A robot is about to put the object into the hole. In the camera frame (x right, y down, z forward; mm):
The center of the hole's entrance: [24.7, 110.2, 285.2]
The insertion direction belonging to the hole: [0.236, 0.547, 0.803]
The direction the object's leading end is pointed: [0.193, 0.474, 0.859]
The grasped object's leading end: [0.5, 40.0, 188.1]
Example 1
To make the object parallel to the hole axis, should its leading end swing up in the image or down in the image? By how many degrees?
5° down
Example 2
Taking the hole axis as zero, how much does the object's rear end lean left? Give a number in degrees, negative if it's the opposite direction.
-2
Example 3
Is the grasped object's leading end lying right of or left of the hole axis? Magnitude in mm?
4.8 mm right
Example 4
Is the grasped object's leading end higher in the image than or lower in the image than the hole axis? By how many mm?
3.3 mm higher
